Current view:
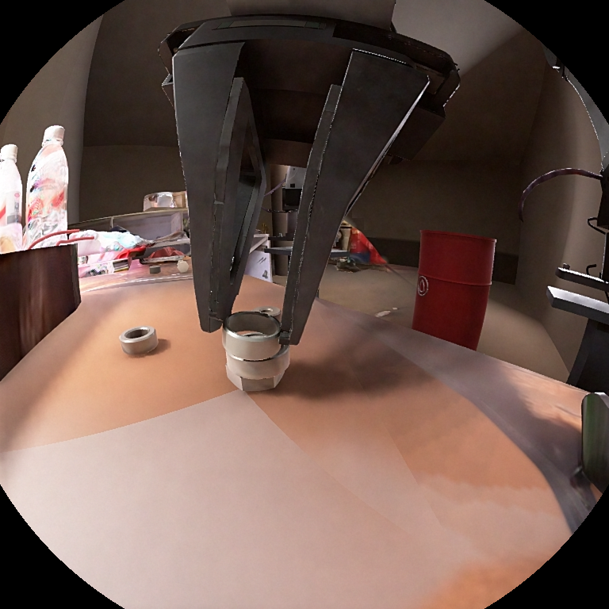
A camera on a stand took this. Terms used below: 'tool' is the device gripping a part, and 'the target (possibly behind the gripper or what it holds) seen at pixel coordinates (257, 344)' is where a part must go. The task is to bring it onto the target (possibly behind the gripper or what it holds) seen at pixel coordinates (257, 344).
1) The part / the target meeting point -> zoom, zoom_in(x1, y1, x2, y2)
zoom_in(170, 290, 330, 450)
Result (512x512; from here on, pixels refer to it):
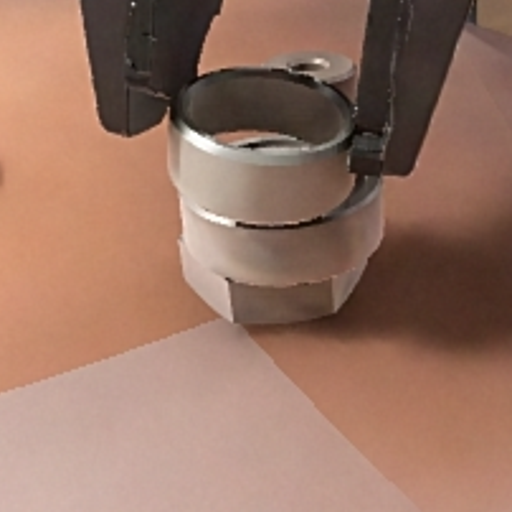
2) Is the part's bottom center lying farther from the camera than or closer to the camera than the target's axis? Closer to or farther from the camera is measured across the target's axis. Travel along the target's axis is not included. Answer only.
closer
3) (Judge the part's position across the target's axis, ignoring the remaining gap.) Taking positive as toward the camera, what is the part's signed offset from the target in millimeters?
+7.4 mm
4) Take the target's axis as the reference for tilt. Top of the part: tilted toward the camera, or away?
Toward
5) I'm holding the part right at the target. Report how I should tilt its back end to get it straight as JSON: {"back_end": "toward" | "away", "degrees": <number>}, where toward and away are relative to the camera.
{"back_end": "away", "degrees": 8}
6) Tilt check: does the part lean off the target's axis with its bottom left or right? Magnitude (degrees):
left, 8°
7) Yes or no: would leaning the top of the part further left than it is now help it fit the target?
yes
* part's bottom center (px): (261, 172)
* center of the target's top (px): (280, 172)
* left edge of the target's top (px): (177, 179)
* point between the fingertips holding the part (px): (262, 128)
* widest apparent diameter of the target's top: 205 px
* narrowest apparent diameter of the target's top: 91 px
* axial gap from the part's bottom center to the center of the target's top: 3.8 mm
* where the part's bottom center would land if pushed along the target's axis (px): (264, 207)
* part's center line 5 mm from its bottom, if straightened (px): (257, 122)
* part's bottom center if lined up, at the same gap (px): (277, 139)
